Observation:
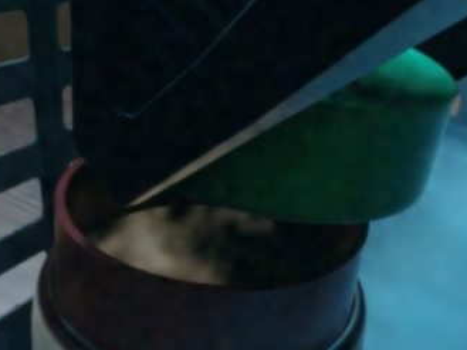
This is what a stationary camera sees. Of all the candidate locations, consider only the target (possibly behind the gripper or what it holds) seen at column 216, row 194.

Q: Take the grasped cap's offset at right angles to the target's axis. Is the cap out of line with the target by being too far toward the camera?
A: No
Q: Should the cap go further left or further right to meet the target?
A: left
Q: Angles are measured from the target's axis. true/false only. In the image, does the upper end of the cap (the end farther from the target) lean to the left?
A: false
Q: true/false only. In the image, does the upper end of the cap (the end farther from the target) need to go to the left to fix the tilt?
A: true
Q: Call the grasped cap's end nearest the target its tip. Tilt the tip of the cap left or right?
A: Right
